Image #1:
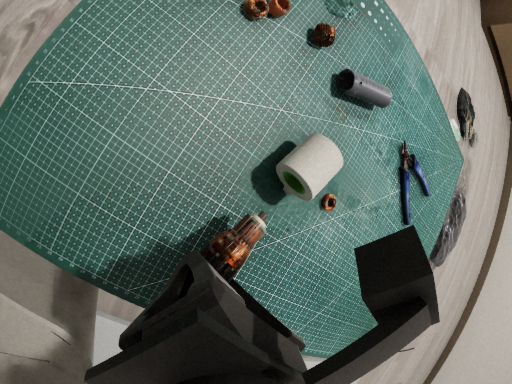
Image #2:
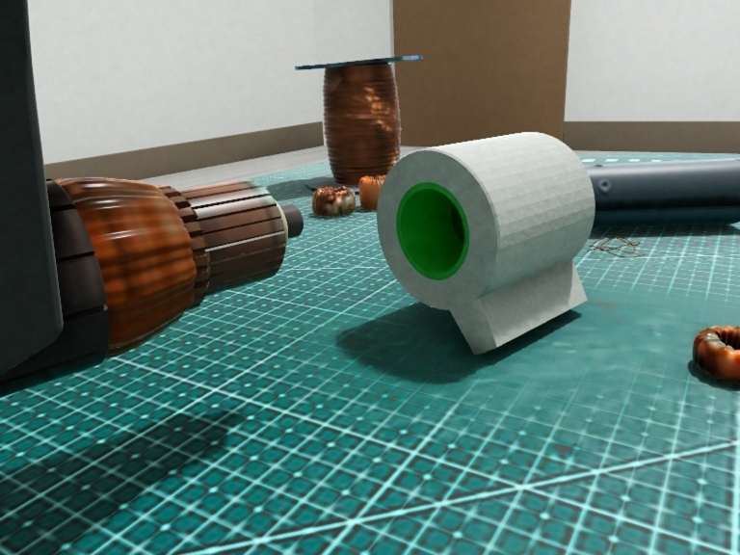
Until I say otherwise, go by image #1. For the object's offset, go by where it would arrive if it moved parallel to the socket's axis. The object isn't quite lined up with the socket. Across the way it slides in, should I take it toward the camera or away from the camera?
away
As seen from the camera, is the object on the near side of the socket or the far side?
near
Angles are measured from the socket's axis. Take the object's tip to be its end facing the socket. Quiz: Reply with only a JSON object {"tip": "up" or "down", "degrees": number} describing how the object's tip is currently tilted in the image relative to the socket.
{"tip": "up", "degrees": 2}
